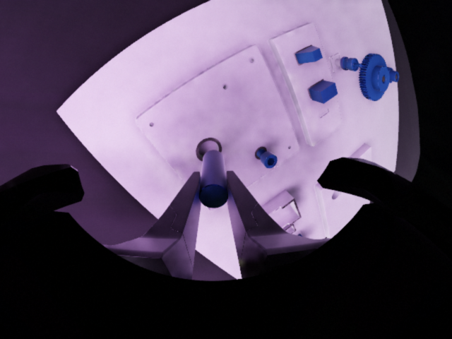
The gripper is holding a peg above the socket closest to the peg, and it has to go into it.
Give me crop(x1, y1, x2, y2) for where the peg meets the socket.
crop(190, 110, 290, 210)
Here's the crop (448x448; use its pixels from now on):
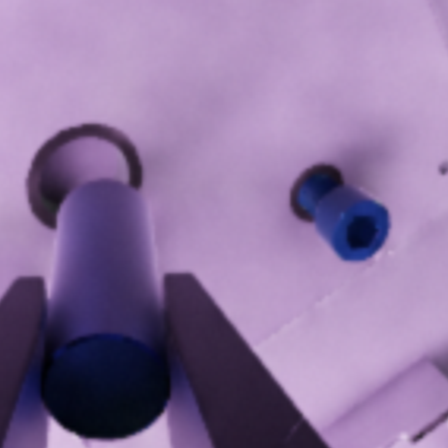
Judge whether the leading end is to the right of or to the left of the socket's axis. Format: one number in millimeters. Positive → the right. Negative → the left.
-0.2
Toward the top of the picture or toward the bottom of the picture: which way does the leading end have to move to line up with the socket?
up
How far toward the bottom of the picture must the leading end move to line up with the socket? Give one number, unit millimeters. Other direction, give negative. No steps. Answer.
-1.6
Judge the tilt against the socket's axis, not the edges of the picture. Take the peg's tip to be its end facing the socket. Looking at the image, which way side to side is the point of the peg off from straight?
Right
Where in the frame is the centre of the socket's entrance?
[85, 181]
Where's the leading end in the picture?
[104, 221]
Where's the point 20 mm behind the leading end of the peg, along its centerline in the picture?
[105, 277]
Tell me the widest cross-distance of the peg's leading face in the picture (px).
95
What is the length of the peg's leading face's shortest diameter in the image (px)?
86
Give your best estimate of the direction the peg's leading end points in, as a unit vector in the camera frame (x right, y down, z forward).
[-0.06, -0.46, 0.89]
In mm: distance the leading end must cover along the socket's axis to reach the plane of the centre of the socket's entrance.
14.1 mm
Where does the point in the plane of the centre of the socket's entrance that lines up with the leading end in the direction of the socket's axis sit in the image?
[84, 189]
